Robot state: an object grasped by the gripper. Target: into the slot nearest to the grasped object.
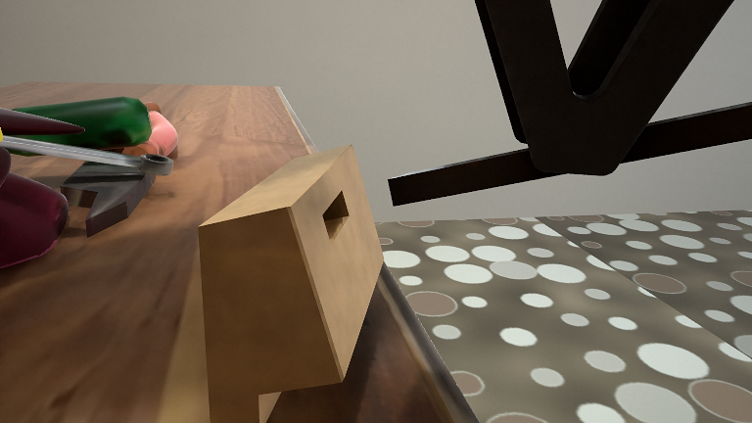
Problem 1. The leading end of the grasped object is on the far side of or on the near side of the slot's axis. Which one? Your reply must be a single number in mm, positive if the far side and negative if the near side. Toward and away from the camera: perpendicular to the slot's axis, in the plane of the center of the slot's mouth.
-1.1

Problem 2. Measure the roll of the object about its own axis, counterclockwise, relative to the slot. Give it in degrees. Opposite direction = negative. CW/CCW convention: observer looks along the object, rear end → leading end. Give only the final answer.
-10

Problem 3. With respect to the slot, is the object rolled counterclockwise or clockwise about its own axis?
Clockwise

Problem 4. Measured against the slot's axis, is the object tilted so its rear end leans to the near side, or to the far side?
Near side

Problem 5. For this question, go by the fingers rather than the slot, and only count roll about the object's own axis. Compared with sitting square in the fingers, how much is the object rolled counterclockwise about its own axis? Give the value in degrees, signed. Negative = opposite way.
-13

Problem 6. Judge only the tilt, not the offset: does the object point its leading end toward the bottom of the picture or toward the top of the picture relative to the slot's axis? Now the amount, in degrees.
Up, 1°

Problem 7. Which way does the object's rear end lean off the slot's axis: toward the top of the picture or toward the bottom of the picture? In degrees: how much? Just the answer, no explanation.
Down, 1°

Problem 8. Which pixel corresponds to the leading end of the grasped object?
(401,188)

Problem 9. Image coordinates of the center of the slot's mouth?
(336,215)

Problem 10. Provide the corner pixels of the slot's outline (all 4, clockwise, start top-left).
(341,189), (349,215), (331,245), (322,215)

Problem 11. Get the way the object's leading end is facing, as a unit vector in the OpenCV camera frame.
[-0.94, 0.18, 0.30]

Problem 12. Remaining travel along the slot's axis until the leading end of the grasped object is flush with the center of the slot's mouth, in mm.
16.9 mm

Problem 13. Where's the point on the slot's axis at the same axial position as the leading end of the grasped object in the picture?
(404,200)

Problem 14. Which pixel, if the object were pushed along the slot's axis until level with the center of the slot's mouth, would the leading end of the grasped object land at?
(333,203)
